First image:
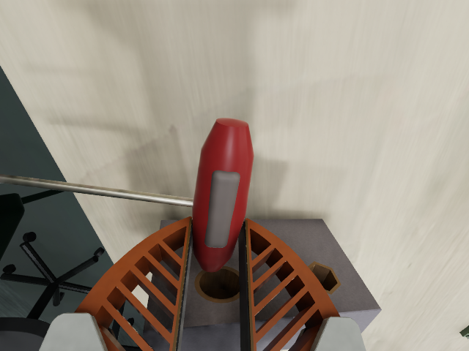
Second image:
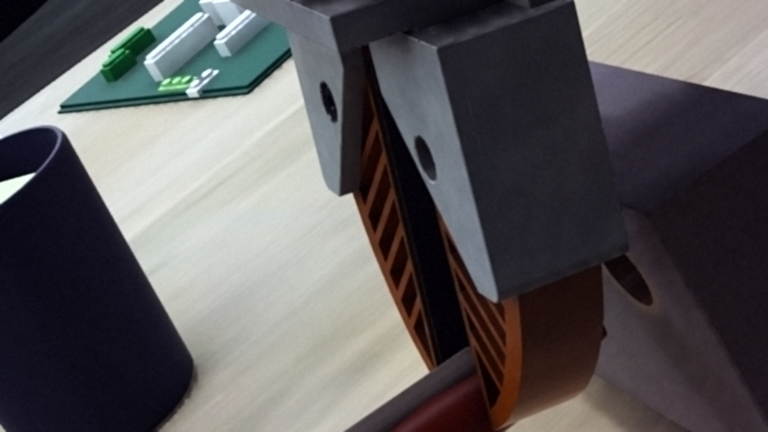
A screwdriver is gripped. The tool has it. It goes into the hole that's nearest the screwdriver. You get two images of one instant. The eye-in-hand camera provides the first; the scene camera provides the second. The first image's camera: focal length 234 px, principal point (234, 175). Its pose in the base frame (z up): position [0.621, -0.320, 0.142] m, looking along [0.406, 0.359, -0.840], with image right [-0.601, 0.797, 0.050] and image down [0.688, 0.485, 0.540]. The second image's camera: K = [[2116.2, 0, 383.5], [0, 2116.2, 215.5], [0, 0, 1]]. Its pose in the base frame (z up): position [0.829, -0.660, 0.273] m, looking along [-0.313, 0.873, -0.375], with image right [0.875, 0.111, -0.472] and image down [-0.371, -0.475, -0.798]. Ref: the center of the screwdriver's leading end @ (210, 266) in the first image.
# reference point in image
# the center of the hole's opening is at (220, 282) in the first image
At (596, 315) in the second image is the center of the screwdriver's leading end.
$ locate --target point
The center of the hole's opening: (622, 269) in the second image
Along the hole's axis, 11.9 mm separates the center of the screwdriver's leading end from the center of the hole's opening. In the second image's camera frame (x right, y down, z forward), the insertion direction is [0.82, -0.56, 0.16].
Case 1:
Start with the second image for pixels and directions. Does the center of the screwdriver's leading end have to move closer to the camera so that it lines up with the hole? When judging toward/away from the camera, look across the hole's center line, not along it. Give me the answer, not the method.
no

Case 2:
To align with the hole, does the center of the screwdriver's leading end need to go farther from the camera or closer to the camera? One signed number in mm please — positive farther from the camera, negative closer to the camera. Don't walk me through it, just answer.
4.9

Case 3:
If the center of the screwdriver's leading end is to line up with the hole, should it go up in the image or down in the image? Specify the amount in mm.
up, 5.1 mm

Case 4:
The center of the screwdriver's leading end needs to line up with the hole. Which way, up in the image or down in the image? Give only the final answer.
up

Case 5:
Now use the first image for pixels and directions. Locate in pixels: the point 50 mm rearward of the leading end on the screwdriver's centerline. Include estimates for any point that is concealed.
(221, 195)

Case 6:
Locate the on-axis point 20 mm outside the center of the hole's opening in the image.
(224, 260)

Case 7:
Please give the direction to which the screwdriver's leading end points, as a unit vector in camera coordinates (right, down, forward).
[-0.15, 0.83, 0.53]

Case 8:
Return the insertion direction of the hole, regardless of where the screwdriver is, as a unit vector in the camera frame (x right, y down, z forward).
[-0.13, 0.84, 0.53]

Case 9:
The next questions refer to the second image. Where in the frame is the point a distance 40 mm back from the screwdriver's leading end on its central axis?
(447, 417)

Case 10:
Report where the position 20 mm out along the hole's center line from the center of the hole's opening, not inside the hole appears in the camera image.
(550, 319)

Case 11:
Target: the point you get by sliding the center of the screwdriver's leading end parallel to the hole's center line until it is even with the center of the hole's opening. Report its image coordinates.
(639, 285)

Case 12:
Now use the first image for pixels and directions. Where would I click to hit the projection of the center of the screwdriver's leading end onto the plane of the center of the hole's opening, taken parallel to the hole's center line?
(209, 279)
